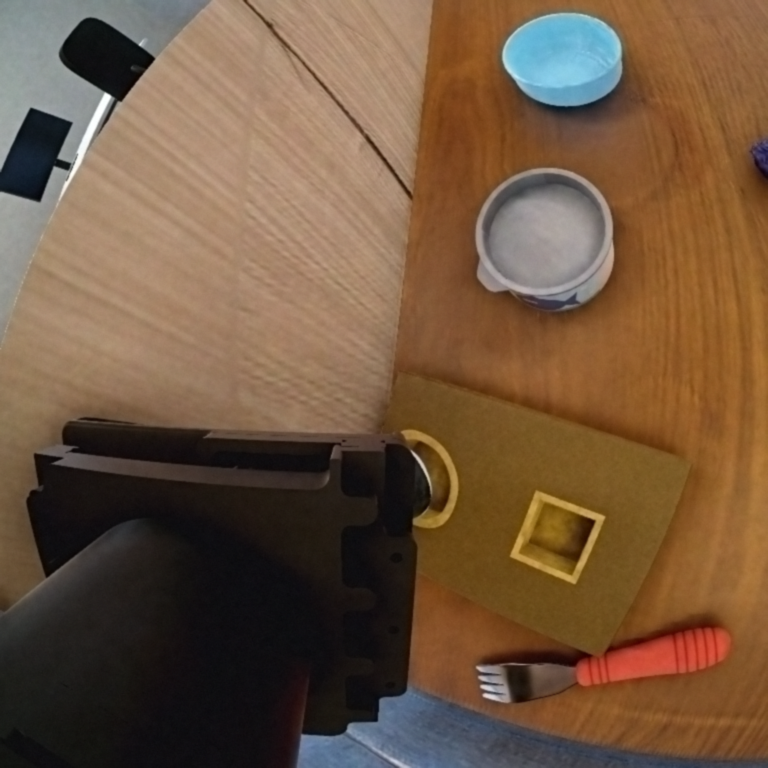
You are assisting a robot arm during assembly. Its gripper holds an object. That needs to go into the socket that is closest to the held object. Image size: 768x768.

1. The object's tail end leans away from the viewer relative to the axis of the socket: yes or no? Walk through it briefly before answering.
If it were straight, the object would be seen about 31° from end-on
It's seen about 49° from end-on
Its tail end leans 49 - 31 = 18° away from the viewer, so its leading end points toward the viewer
=> Yes

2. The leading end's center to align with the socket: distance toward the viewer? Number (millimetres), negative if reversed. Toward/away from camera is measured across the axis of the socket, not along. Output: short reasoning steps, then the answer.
Leading end at (410, 479), socket at (418, 478)
Gap along the axis ≈ 7.2 mm
Pushed straight in, it lands at (417, 478)
Its miss has a component of 0.4 px away from the viewer
Scale that way ≈ 1.78 px/mm
Offset = 0.4 / 1.78 = 0.2 mm
=> 0.2

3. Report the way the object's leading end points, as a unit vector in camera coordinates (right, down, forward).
[0.78, -0.04, 0.63]
